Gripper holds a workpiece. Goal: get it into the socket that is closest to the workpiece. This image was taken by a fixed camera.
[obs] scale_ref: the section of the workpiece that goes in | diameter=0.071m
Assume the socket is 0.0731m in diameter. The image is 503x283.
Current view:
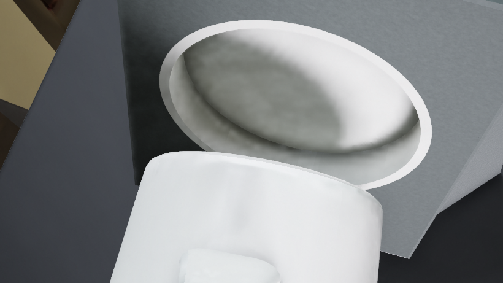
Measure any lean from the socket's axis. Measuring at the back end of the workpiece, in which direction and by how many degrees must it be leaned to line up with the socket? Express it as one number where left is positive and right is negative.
+5°
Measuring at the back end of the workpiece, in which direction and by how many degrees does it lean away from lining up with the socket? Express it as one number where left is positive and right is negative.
-5°
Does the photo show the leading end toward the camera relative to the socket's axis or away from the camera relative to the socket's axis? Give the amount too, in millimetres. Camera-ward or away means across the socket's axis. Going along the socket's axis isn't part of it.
Away, 15.9 mm
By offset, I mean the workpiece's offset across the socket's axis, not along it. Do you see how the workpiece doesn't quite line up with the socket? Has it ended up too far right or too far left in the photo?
It's ended up too far left.
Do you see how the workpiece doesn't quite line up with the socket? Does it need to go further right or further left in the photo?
It needs to go further right.
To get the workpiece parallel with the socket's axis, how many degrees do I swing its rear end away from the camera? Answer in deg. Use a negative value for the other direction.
-18
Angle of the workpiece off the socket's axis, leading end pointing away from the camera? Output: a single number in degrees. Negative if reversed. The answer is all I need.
-18
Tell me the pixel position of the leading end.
[266, 185]
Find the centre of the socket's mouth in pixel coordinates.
[292, 117]
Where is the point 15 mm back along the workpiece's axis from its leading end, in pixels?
[255, 235]
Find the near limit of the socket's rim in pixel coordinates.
[316, 37]
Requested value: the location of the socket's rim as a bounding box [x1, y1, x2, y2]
[169, 28, 420, 186]
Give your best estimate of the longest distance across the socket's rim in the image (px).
258 px
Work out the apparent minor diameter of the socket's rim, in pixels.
147 px
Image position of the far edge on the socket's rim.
[274, 178]
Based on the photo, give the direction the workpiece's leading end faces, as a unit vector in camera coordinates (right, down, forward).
[0.18, -0.94, 0.29]
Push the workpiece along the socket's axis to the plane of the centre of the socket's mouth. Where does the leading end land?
[277, 144]
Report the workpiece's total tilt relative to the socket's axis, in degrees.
18°
